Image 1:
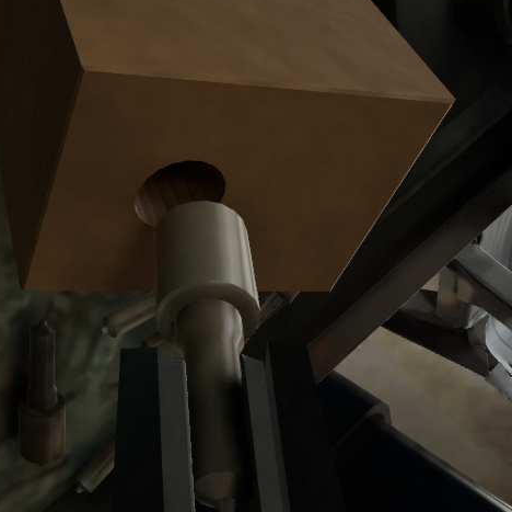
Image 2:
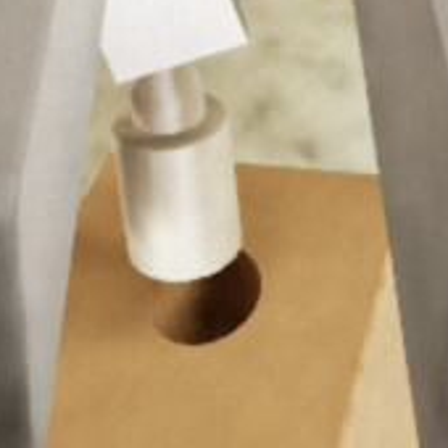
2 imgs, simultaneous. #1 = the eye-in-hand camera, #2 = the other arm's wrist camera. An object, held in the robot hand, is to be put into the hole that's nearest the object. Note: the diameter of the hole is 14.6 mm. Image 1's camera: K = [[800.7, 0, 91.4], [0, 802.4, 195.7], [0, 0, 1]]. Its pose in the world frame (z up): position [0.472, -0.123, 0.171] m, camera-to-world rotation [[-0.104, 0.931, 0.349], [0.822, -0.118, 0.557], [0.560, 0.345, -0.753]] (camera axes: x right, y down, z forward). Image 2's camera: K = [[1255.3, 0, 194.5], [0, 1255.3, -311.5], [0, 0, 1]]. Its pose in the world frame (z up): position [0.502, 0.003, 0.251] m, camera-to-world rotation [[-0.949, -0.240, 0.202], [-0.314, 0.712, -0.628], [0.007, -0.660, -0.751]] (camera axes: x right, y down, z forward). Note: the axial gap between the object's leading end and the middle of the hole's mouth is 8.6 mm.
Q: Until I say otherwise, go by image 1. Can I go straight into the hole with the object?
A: No. Tilt the object's tail end 11° to the right and 11° further from the camera, pivoting on its leading end. Then push it straight in.
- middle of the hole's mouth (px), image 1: [180, 196]
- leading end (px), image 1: [199, 235]
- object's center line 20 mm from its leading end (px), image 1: [209, 336]
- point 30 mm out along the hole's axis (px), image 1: [243, 354]
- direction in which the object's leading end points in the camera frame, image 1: [0.04, -0.61, 0.79]
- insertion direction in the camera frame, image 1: [-0.20, -0.68, 0.70]
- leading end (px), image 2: [185, 246]
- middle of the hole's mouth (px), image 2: [204, 292]
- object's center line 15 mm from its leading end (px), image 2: [171, 133]
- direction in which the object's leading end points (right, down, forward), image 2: [0.11, 0.98, 0.18]
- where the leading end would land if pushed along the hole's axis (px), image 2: [202, 296]
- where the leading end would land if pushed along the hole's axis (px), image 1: [183, 195]
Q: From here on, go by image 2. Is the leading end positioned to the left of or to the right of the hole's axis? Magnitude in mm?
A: 0.3 mm left
